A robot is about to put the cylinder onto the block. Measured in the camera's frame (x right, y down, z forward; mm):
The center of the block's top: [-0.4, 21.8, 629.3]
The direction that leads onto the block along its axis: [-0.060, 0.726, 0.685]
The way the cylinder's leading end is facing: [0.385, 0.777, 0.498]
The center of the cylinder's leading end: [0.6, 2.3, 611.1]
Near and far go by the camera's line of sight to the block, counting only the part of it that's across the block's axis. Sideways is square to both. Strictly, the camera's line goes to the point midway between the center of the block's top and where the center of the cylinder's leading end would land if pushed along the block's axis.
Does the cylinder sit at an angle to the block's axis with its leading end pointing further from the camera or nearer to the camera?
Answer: Nearer
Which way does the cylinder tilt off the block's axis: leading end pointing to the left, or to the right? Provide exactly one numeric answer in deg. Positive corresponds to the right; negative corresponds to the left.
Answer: 27
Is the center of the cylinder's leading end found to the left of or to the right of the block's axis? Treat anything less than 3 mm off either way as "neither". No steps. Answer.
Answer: neither
